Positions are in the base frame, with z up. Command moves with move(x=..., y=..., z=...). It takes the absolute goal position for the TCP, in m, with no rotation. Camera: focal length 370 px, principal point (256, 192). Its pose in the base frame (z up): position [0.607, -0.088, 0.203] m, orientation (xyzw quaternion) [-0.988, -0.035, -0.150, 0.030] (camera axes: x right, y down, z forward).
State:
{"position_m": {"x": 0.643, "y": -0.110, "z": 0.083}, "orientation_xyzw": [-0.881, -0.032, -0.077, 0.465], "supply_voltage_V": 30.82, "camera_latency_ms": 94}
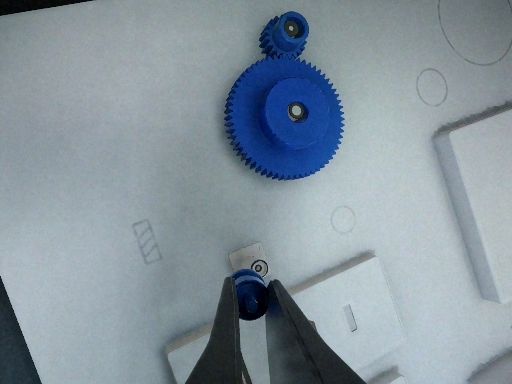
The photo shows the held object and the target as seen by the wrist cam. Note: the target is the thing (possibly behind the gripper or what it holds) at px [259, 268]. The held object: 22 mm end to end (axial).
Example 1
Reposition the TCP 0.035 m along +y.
move(x=0.643, y=-0.075, z=0.083)
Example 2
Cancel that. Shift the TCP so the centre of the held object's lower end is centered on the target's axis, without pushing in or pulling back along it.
move(x=0.658, y=-0.107, z=0.083)
